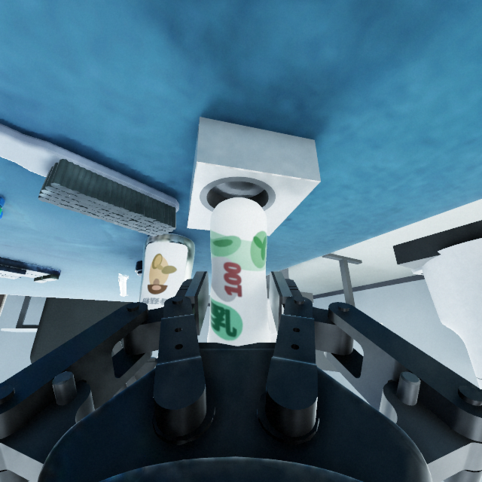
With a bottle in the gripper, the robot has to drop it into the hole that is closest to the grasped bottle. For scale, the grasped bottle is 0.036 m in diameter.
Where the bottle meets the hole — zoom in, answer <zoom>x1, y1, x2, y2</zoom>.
<zoom>130, 140, 350, 360</zoom>
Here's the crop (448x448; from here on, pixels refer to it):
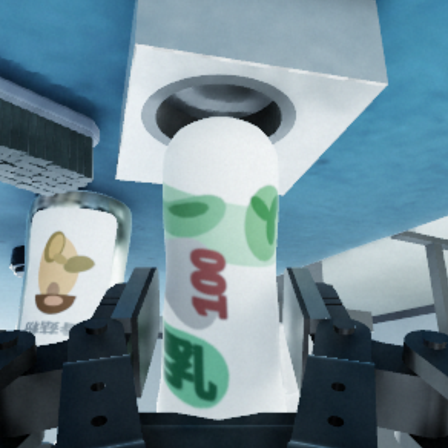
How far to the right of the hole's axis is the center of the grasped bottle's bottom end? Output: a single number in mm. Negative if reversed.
0.5
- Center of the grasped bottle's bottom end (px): [220, 128]
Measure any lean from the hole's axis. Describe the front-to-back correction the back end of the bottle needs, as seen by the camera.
Leaning toward the camera
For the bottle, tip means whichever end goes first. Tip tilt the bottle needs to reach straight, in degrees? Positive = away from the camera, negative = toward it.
+7°
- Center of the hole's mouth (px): [218, 121]
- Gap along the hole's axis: 2.4 mm
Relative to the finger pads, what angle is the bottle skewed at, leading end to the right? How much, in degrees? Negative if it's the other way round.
0
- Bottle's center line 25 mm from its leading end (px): [220, 203]
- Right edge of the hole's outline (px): [281, 120]
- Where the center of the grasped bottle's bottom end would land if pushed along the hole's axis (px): [220, 121]
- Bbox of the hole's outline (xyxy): [155, 84, 281, 150]
